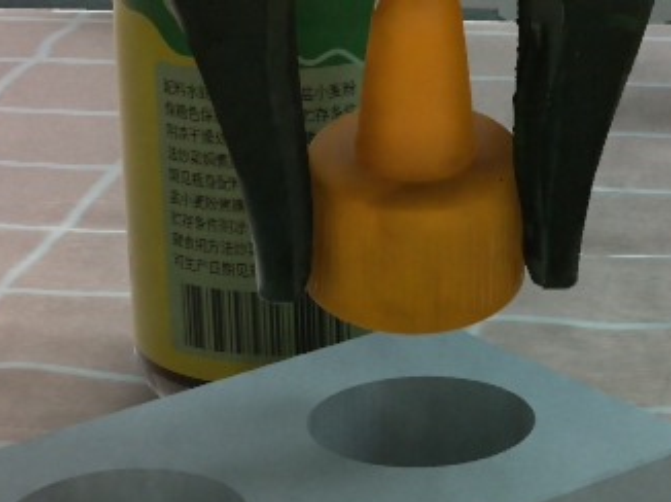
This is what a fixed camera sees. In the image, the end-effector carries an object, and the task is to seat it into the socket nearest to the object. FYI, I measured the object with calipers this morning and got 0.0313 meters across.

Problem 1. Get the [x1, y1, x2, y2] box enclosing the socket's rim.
[307, 376, 535, 467]
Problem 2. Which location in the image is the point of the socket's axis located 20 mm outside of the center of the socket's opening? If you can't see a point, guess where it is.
(417, 289)
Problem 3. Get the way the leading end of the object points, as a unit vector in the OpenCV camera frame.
[-0.01, 0.80, 0.59]
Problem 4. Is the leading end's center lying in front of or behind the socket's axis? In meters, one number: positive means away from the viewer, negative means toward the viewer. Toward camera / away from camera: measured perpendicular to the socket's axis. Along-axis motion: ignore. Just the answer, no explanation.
0.001
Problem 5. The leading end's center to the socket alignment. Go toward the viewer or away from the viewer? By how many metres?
Toward, 0.001 m
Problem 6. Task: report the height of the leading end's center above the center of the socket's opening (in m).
0.022 m
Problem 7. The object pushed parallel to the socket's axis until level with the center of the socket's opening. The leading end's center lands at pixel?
(417, 418)
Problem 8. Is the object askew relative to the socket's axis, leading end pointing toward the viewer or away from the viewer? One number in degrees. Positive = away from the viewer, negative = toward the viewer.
13
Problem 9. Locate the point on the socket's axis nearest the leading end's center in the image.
(417, 273)
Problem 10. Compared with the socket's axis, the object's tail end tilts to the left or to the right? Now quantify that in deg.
Right, 1°
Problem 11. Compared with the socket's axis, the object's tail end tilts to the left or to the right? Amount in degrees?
Right, 1°
